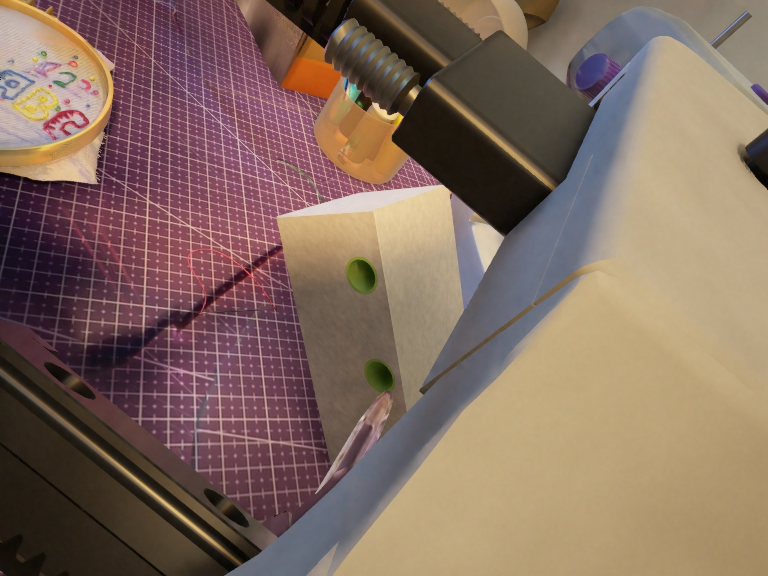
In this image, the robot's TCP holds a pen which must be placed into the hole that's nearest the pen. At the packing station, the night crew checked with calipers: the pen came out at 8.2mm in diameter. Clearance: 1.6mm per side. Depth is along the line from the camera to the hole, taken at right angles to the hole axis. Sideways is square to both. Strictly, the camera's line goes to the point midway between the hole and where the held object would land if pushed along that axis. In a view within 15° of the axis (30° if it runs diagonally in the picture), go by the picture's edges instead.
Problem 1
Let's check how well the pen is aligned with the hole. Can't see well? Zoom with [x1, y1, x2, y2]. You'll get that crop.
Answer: [300, 320, 460, 480]
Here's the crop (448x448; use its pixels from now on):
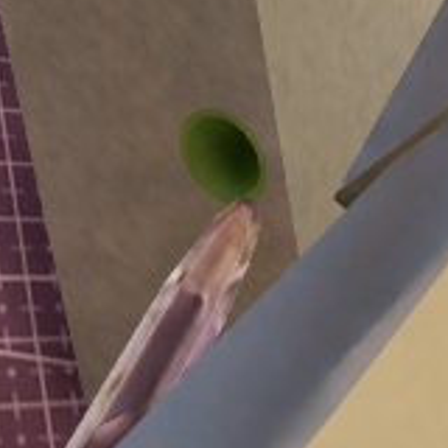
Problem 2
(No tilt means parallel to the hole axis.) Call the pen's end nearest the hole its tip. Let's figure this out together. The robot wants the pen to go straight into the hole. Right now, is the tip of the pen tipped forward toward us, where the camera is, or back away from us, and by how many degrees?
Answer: Back away from us, 2 degrees.
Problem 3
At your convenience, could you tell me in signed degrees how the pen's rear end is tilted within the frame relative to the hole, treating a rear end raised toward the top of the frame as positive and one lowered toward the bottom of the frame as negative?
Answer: -15°
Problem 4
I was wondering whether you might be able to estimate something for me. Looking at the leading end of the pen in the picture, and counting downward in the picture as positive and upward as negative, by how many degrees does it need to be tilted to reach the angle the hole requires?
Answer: +15°
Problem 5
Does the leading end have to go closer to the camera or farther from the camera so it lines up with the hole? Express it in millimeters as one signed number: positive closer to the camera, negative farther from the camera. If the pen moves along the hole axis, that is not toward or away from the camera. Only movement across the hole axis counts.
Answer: -2.2
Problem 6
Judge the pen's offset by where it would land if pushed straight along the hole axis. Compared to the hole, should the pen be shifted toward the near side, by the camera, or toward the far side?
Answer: Toward the far side, 2.2 mm.
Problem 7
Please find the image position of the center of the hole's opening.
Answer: [222, 157]
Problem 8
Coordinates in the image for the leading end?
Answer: [250, 203]
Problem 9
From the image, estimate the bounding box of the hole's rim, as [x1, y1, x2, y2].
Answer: [186, 116, 259, 197]
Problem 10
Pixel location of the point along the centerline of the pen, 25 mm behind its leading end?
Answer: [168, 348]
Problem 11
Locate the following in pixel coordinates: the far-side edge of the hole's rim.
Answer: [199, 177]
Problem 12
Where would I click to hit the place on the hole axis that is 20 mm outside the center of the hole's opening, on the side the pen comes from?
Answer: [125, 233]
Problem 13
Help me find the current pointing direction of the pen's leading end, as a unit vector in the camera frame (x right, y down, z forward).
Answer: [0.37, -0.48, 0.79]
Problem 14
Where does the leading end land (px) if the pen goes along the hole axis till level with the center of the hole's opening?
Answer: [265, 191]
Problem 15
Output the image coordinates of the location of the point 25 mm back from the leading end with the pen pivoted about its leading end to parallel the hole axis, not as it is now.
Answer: [126, 308]
